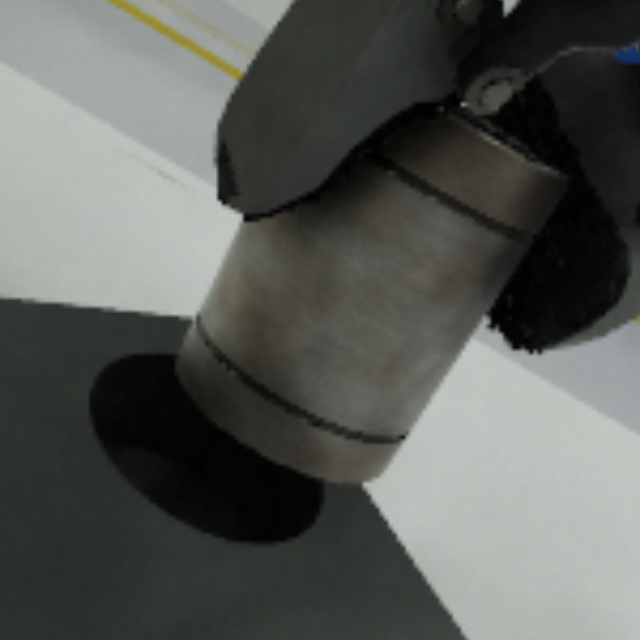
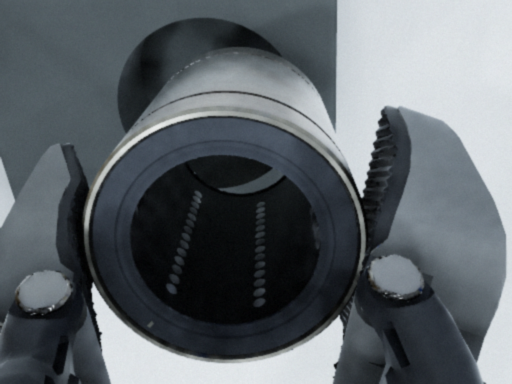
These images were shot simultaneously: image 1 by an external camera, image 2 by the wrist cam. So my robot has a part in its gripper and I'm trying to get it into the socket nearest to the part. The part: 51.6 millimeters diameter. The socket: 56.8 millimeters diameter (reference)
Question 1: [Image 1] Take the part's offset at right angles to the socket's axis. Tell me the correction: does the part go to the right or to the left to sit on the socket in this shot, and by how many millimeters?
To the left, 8.8 millimeters
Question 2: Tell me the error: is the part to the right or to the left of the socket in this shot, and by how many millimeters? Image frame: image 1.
To the right, 8.8 millimeters
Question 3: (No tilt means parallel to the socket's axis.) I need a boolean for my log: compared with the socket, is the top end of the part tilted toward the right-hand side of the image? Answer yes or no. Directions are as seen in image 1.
no
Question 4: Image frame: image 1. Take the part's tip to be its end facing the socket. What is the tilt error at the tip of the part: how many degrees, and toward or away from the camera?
8° toward the camera
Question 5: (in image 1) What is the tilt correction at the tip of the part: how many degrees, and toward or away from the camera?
8° away from the camera
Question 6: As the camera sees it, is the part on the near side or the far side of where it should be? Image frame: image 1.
the far side
